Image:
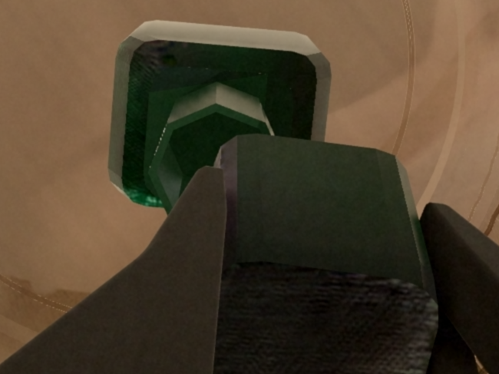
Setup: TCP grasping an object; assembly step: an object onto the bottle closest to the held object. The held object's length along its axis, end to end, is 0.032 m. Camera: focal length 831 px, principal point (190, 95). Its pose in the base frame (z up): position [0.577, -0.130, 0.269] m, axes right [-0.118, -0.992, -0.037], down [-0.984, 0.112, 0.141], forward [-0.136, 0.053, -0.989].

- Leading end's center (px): (301, 221)
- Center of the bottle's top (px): (217, 171)
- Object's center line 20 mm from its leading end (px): (308, 297)
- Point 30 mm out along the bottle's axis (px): (216, 222)
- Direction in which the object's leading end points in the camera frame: [0.08, -0.39, 0.92]
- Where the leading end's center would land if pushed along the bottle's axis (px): (295, 201)
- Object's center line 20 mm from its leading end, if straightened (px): (316, 264)
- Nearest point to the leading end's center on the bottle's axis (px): (216, 188)
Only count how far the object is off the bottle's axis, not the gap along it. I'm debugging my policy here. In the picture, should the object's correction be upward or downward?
Upward
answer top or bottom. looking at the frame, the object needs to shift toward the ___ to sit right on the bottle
top
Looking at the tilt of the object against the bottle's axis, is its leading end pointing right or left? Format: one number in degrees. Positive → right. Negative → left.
3
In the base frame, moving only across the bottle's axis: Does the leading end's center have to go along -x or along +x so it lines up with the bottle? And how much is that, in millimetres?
6.8 mm +x
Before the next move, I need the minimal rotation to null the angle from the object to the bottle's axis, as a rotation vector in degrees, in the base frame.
[4, 14, 0]
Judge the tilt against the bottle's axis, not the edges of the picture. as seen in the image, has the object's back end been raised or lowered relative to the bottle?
it's been lowered.
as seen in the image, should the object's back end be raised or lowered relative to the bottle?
it should be raised.
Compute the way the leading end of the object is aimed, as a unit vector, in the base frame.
[0.24, -0.08, -0.97]
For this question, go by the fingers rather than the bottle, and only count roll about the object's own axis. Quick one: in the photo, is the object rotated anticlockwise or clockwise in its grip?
It's rotated anticlockwise in its grip.
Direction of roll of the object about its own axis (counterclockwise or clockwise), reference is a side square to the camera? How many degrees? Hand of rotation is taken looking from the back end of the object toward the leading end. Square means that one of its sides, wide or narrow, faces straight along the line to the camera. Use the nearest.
13° clockwise
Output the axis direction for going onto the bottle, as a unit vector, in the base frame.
[0.00, 0.00, -1.00]
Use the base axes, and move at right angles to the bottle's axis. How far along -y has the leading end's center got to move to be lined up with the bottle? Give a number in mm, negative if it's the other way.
-12.9
